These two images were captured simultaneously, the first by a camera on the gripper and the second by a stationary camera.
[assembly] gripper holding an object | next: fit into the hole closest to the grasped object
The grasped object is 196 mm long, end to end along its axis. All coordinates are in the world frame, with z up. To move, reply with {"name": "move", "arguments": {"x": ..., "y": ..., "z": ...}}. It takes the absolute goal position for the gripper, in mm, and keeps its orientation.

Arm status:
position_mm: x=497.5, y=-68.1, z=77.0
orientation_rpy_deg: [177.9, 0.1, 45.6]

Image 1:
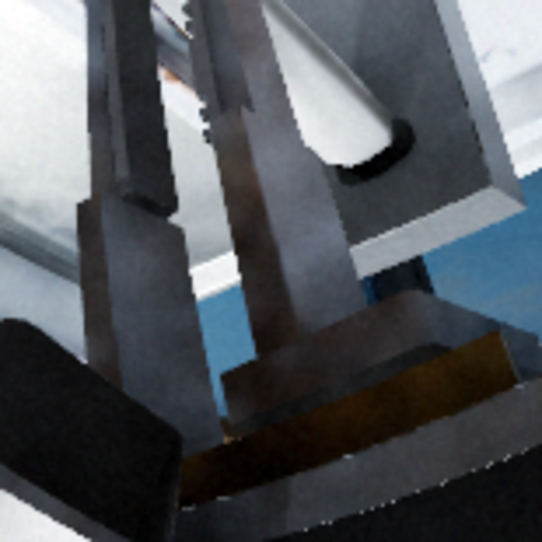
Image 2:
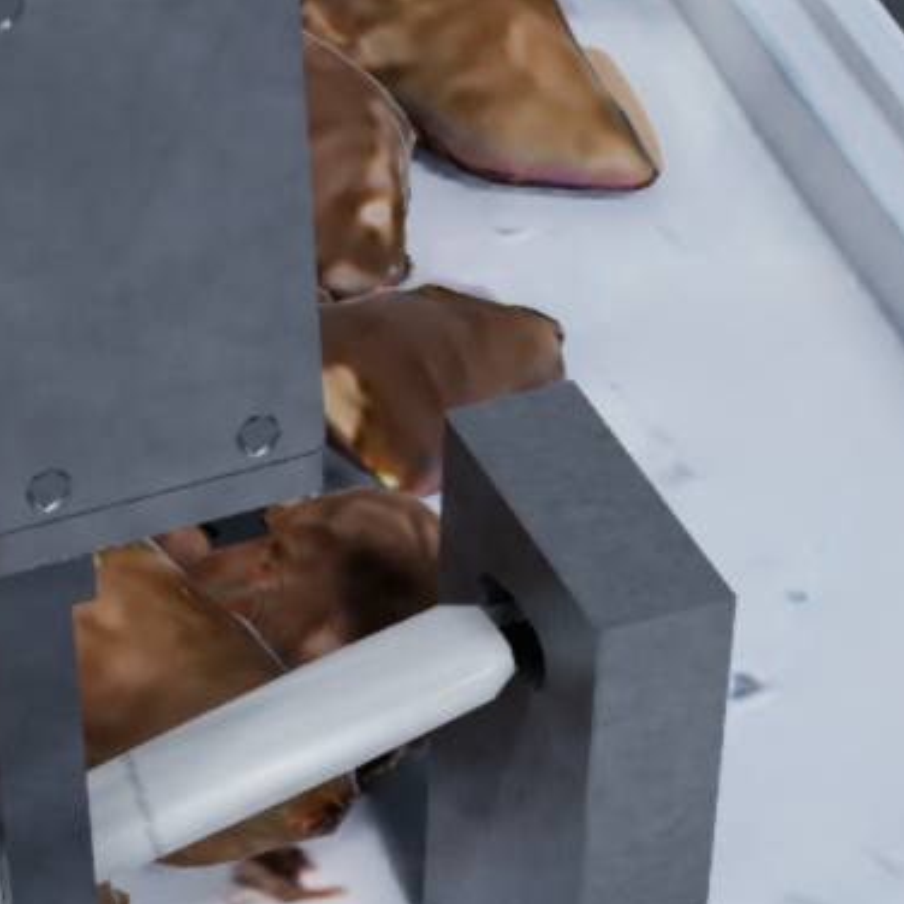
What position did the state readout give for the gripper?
x=497.5, y=-68.1, z=77.0

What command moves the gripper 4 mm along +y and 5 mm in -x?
{"name": "move", "arguments": {"x": 492.5, "y": -64.1, "z": 77.0}}

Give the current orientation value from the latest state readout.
[177.9, 0.1, 45.6]
